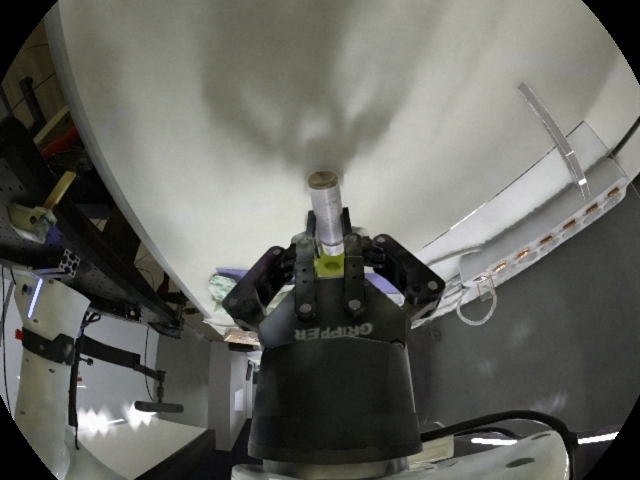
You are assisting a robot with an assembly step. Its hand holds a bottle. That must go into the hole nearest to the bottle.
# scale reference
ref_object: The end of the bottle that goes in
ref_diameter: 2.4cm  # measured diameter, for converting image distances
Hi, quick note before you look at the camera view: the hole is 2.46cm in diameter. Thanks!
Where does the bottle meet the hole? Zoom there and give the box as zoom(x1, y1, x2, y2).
zoom(250, 150, 410, 310)
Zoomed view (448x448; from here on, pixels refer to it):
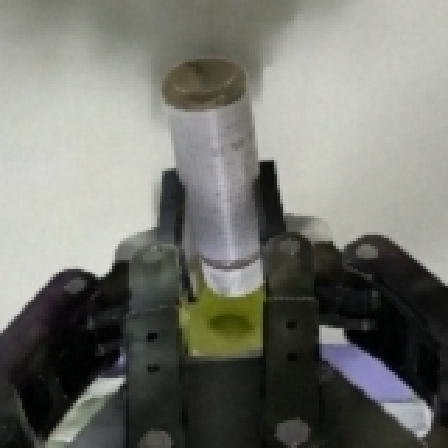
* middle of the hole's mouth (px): x=232, y=305
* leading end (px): x=235, y=274
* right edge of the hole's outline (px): x=266, y=308
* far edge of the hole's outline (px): x=234, y=276
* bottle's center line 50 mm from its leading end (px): x=216, y=154
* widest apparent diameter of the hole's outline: 67 px
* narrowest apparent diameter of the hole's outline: 60 px
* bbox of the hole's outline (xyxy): [199, 276, 265, 336]
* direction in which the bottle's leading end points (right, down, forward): [0.15, 0.71, 0.69]
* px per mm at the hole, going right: 2.7
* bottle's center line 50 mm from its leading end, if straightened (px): x=243, y=184
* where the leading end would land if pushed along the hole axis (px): x=233, y=305
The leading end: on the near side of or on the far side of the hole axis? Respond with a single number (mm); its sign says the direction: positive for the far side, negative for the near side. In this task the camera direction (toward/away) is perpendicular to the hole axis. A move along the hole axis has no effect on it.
0.2
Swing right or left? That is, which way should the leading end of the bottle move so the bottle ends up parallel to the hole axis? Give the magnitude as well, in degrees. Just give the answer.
left, 9°
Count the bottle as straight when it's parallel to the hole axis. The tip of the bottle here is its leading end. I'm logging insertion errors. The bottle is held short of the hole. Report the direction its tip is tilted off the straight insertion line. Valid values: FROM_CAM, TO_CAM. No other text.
TO_CAM
